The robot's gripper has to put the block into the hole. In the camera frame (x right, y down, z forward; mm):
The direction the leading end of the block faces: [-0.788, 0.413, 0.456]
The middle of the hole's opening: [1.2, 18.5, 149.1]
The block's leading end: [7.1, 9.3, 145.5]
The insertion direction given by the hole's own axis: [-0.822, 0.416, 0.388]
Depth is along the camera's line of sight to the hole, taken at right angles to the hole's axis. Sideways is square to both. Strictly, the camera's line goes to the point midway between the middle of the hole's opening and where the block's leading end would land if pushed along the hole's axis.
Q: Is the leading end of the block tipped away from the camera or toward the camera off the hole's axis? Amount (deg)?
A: 4.3 degrees away
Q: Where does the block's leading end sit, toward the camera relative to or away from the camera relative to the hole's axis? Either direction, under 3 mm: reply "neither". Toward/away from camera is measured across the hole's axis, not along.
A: neither
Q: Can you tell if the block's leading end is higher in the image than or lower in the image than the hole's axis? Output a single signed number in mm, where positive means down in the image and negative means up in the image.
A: -6
